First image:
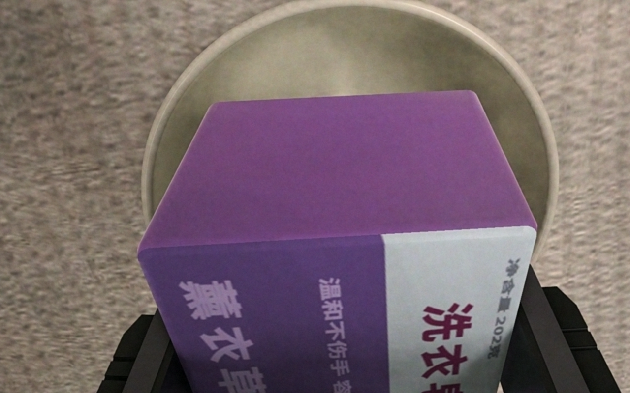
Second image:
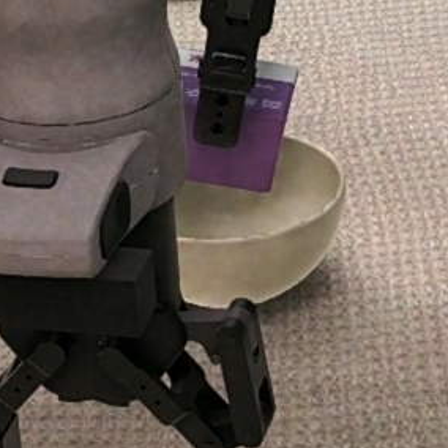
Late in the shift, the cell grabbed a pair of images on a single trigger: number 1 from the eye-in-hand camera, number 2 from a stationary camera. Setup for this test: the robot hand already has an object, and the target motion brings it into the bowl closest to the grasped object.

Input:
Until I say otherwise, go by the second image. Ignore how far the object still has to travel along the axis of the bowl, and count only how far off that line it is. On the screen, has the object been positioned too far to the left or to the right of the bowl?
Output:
It has been positioned too far to the left.

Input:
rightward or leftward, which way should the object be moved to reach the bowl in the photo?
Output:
rightward

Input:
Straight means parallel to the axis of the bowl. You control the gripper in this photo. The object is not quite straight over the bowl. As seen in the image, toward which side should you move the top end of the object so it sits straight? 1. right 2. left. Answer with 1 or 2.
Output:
2

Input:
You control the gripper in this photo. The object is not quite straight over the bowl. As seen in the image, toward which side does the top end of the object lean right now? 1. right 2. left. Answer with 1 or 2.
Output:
1

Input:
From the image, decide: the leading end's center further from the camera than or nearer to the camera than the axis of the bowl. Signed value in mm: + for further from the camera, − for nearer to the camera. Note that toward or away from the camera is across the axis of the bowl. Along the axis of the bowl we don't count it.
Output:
-0.2
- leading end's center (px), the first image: (348, 213)
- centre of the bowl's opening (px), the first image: (349, 214)
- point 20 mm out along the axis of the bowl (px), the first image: (355, 250)
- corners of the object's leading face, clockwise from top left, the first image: (208, 100), (476, 76), (450, 295), (255, 311)
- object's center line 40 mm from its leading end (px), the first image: (367, 340)
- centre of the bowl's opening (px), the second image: (223, 182)
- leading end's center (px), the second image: (205, 157)
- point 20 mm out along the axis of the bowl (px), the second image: (221, 146)
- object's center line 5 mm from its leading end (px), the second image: (207, 148)
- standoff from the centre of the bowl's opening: 14.6 mm
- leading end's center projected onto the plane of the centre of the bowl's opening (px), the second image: (207, 184)
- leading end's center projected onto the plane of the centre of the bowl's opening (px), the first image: (344, 189)
